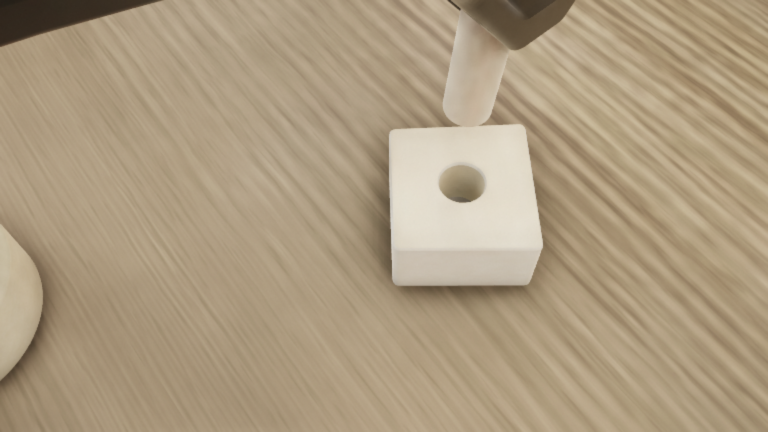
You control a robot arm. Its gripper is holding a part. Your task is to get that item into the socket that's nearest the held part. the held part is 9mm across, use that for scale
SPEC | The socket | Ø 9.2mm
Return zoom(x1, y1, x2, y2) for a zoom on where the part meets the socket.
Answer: zoom(280, 0, 580, 300)
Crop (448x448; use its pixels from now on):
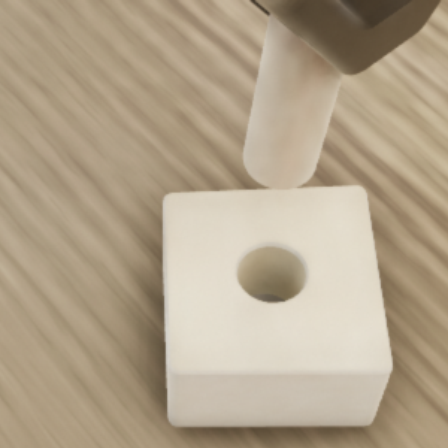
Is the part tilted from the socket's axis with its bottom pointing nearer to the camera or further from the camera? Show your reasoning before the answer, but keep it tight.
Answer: If it were straight, the part would be seen about 40° from end-on
It's seen about 38° from end-on
Its tail end leans 40 - 38 = 2° nearer to the camera, so its bottom points further from the camera
Final answer: Further
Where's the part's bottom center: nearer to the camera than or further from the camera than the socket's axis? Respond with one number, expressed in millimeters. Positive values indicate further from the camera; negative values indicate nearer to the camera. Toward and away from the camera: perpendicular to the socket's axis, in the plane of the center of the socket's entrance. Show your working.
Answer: Bottom at [279, 161], socket at [272, 270]
Gap along the axis ≈ 18.4 mm
Pushed straight in, it lands at [267, 248]
Its miss has a component of 21.7 px further from the camera
Scale that way ≈ 6.07 px/mm
Offset = 21.7 / 6.07 = 3.6 mm
Final answer: 3.6
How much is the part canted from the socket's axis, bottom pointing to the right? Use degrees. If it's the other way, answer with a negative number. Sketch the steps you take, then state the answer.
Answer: Bottom at [279, 161]
10 mm back along its center line: [292, 107]
If it were straight, that would be at [286, 104]
The difference has a component of 5.5 px to the right
At about 8.81 px/mm, that's 5.5 / 8.81 = 0.6 mm
Its tail end leans asin(0.6 / 10) = 3° that way, so its bottom points to the left
Final answer: -3
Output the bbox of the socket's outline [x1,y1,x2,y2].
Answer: [236, 241, 307, 300]
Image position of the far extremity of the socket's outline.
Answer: [276, 242]
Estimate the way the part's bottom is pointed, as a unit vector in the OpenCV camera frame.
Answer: [-0.05, 0.48, 0.88]
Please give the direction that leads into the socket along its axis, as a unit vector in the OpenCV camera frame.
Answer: [0.01, 0.52, 0.85]
